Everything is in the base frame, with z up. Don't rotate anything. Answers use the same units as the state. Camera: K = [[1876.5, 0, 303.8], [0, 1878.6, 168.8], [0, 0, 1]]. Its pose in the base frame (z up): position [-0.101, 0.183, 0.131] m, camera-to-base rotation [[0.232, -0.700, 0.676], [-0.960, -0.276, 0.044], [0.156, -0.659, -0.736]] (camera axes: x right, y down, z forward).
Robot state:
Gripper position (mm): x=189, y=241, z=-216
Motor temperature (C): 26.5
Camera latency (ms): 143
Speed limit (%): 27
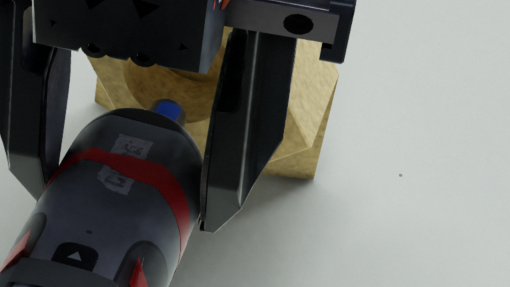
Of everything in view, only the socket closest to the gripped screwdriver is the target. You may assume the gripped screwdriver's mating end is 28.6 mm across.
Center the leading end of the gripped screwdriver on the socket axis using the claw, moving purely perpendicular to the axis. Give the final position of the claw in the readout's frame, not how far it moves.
x=190, y=244, z=-214
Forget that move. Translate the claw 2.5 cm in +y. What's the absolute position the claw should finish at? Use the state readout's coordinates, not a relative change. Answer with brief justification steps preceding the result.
Now at x=189, y=241, z=-216
Move by x=0, y=25, z=0
x: 189 + 0 = 189
y: 241 + 25 = 266
z: -216 + 0 = -216
Final answer: x=189, y=266, z=-216
